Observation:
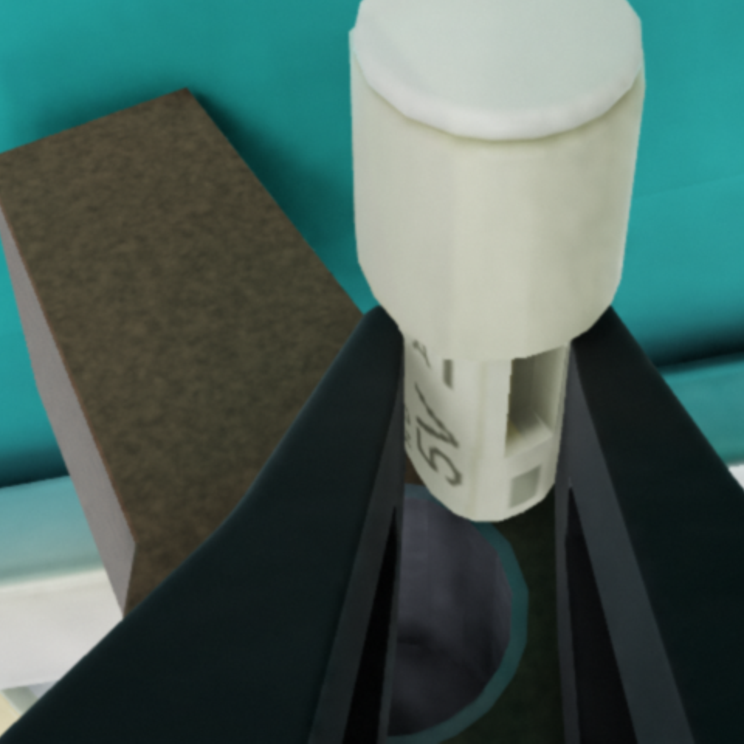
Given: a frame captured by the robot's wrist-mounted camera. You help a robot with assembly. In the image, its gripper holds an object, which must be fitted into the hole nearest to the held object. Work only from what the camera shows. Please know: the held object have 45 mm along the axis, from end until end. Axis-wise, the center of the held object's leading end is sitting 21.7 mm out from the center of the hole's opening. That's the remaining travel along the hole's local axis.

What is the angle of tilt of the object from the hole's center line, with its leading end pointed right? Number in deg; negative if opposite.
0
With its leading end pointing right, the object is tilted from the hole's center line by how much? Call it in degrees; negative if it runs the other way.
0
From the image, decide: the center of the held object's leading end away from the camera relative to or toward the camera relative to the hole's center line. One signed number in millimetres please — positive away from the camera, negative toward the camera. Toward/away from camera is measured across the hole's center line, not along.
1
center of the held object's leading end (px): [478, 447]
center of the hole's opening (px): [385, 609]
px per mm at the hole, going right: 11.0
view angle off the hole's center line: 30°
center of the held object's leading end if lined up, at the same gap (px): [381, 462]
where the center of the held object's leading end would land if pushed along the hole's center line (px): [472, 594]
